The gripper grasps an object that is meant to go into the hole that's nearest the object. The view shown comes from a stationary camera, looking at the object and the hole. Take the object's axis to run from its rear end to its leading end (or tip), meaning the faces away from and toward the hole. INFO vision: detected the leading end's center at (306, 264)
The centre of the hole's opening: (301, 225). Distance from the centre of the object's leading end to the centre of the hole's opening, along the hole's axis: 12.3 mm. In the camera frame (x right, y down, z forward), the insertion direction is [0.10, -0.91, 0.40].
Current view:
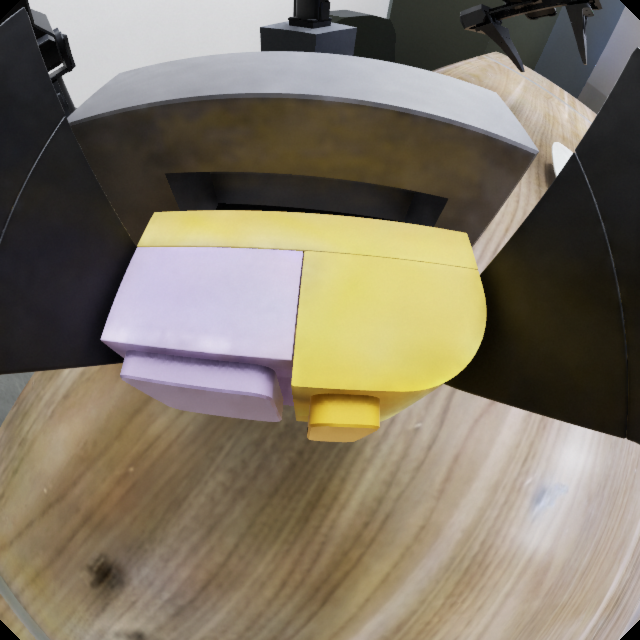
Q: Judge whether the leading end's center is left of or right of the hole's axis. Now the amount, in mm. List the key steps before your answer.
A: Leading end at (306, 264), hole at (301, 225)
Gap along the axis ≈ 12.3 mm
Pushed straight in, it lands at (312, 224)
Its miss has a component of 11.1 px right
Scale that way ≈ 3.99 px/mm
Offset = 11.1 / 3.99 = 2.8 mm
So: Right, 2.8 mm
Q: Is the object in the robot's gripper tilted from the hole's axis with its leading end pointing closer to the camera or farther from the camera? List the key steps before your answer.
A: Leading end at (306, 264)
30 mm back along its center line: (294, 396)
If it were straight, that would be at (288, 397)
The difference has a component of 1.8 px closer to the camera
At about 0.81 px/mm, that's 1.8 / 0.81 = 2.2 mm
Its rear end leans asin(2.2 / 30) = 4° that way, so its leading end points farther from the camera
So: Farther
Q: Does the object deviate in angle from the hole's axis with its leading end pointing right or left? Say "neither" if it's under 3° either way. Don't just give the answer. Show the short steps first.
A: Leading end at (306, 264)
30 mm back along its center line: (294, 396)
If it were straight, that would be at (288, 397)
The difference has a component of 5.4 px right
At about 5.38 px/mm, that's 5.4 / 5.38 = 1.0 mm
Its rear end leans asin(1.0 / 30) = 2° that way, so its leading end points left
So: neither
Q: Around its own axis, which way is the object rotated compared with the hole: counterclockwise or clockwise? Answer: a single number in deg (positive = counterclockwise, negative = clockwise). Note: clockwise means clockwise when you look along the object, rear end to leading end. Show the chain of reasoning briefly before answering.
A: Across its leading end, its midline runs from (177, 258) to (439, 276)
Matched to the hole, that would run from (176, 258) to (439, 277)
So it's rolled about 0°
So: 0
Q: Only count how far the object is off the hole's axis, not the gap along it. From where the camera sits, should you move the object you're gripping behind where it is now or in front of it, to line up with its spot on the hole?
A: Behind
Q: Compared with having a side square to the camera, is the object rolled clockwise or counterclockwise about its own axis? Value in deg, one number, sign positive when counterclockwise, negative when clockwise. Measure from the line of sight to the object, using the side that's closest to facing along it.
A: 2
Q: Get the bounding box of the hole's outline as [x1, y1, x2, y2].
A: [164, 173, 448, 275]
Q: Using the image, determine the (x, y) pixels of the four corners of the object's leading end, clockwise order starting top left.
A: (154, 211), (466, 232), (418, 309), (195, 293)
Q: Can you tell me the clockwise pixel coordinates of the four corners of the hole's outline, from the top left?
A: (164, 173), (448, 198), (407, 275), (199, 253)
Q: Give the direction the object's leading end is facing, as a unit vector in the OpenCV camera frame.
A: [0.05, -0.88, 0.46]
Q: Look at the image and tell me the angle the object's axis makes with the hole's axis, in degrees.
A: 5°
